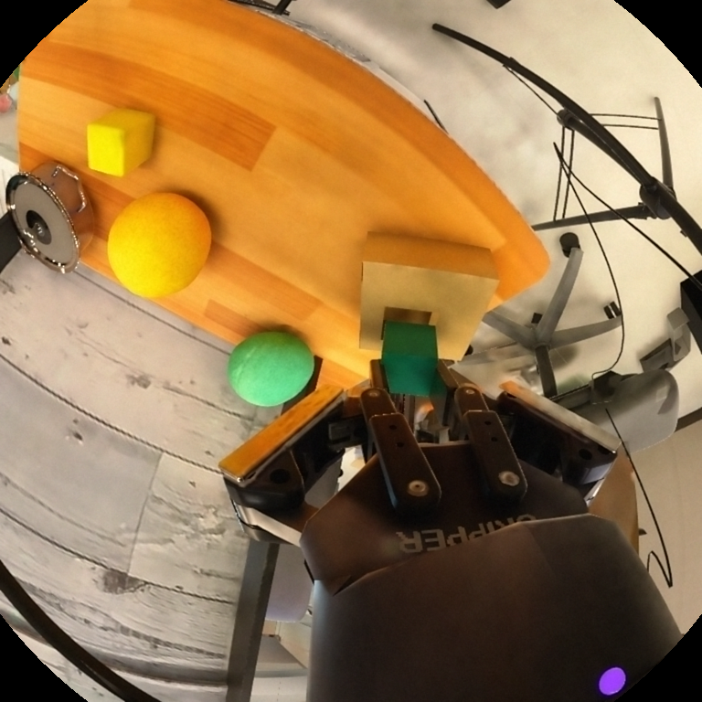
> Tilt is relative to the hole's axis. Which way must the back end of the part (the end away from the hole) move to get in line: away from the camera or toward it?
Away from the camera

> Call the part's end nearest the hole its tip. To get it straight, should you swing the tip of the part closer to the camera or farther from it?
closer

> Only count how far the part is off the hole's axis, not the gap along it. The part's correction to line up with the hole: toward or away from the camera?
Toward

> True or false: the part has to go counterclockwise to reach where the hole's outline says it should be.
False.

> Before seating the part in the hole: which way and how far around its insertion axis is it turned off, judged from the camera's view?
counterclockwise 3°

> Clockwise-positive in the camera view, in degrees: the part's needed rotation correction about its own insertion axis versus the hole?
3°
